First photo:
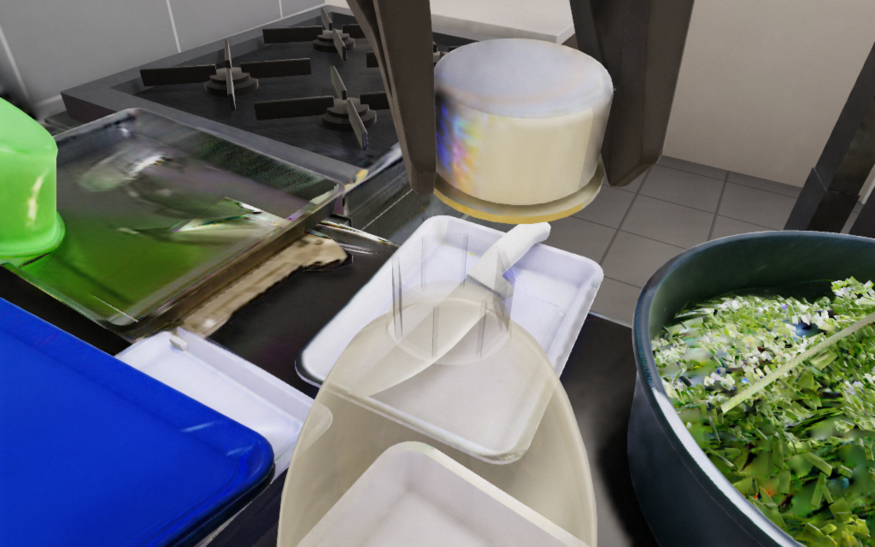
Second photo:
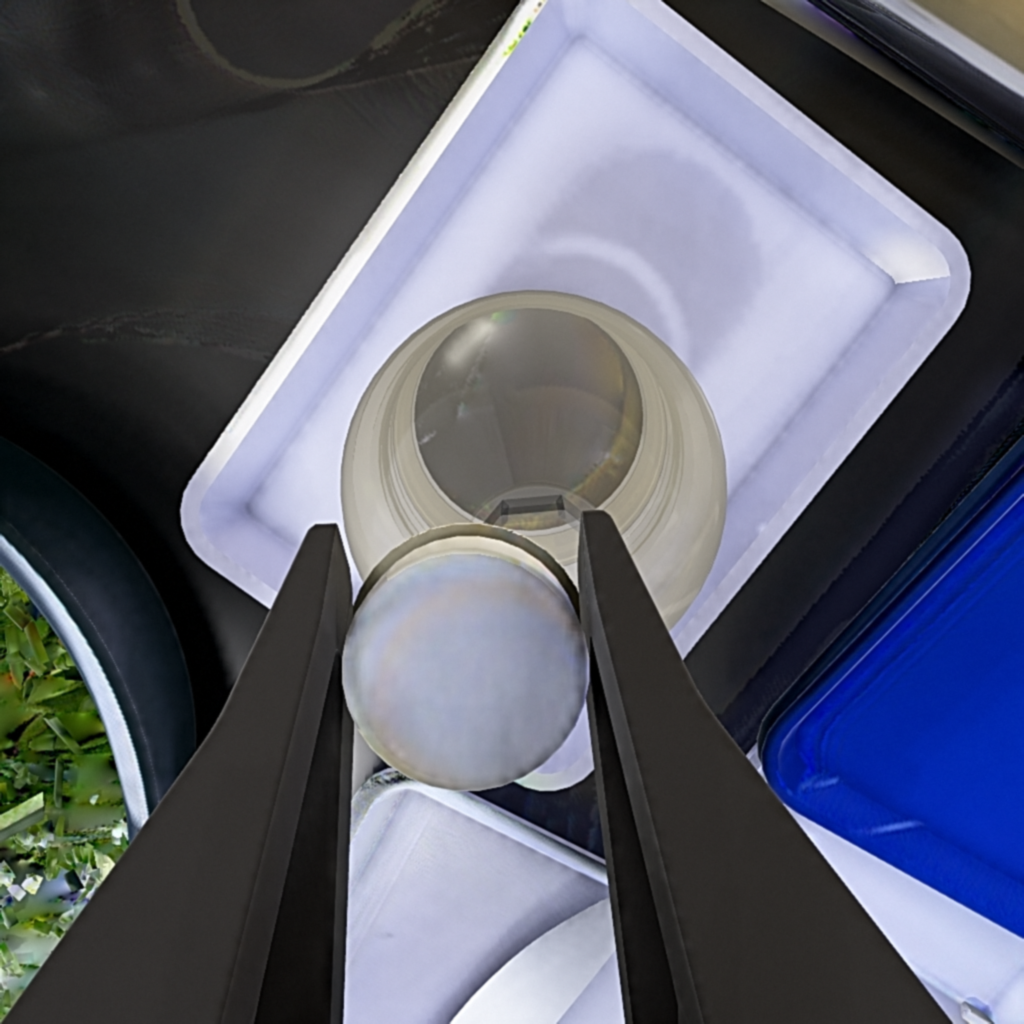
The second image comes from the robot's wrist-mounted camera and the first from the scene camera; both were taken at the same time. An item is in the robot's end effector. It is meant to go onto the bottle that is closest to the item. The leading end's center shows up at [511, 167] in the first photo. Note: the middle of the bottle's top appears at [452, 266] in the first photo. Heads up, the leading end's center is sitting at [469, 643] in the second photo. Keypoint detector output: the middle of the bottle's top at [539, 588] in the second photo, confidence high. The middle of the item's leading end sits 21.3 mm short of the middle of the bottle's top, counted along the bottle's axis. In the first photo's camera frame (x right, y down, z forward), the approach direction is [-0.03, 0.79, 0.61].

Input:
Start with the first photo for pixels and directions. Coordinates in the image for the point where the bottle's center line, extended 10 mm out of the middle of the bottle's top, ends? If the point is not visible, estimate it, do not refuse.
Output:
[454, 225]
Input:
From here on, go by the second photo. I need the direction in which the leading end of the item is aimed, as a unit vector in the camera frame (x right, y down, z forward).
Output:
[-0.02, -0.07, 1.00]
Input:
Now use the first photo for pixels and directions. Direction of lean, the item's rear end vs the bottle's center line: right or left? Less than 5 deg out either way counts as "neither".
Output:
neither
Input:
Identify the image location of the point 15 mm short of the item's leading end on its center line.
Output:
[519, 90]
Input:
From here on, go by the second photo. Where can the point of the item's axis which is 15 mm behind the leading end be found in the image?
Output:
[466, 667]
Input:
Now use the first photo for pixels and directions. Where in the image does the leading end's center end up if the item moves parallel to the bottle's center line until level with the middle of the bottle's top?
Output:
[500, 260]
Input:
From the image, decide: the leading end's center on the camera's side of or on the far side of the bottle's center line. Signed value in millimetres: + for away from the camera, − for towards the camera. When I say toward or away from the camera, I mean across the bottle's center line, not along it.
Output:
3.4
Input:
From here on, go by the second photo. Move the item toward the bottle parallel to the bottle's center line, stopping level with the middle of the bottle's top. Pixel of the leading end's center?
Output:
[475, 601]
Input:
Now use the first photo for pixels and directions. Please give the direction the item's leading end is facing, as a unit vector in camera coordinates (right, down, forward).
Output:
[-0.01, 0.72, 0.70]
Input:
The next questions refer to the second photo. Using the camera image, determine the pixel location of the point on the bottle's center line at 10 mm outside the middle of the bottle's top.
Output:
[540, 605]
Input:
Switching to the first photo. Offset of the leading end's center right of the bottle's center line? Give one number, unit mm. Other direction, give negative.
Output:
9.5
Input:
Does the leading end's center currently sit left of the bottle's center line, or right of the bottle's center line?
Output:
Right
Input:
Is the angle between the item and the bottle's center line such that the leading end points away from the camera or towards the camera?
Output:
Away
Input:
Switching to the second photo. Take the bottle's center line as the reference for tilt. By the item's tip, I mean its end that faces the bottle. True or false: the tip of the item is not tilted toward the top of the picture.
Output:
True
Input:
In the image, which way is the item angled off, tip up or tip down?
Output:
Tip down
